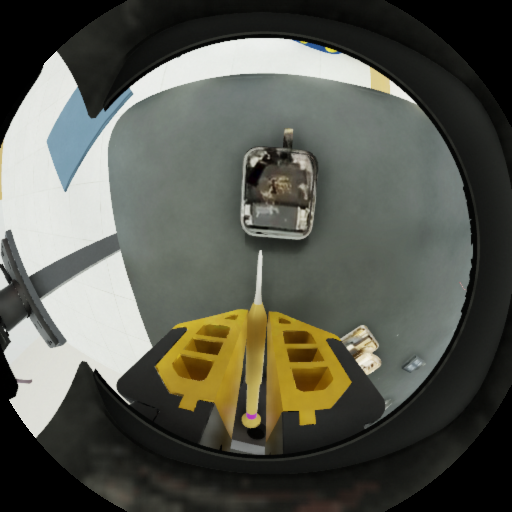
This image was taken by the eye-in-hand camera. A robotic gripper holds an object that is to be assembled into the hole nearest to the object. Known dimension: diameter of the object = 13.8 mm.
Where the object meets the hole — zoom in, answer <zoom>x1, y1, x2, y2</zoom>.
<zoom>200, 370, 300, 470</zoom>
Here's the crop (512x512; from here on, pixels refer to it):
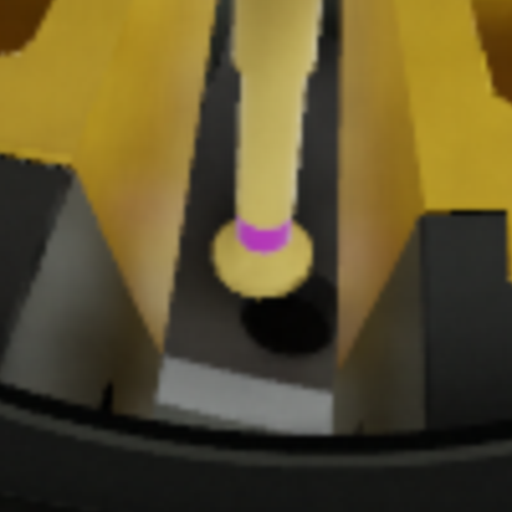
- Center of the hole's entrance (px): (292,311)
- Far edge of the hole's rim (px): (307,269)
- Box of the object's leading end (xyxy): [213, 227, 310, 300]
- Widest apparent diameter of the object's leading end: 97 px
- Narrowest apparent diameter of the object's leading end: 73 px
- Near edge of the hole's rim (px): (277,354)
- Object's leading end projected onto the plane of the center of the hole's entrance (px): (259,270)
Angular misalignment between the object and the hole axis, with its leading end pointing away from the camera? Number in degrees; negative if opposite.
-8.9
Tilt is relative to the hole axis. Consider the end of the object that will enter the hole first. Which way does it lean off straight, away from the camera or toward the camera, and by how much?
Toward the camera, 8.9°
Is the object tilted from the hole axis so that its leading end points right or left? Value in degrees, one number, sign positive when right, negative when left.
6.6
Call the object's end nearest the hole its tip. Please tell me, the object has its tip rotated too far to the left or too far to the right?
Too far to the right.
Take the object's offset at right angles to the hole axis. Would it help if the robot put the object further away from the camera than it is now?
No
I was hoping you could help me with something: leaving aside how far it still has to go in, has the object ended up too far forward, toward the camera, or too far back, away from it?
back
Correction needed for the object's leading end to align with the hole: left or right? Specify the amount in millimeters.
Right, 6.6 mm
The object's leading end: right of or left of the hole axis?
Left
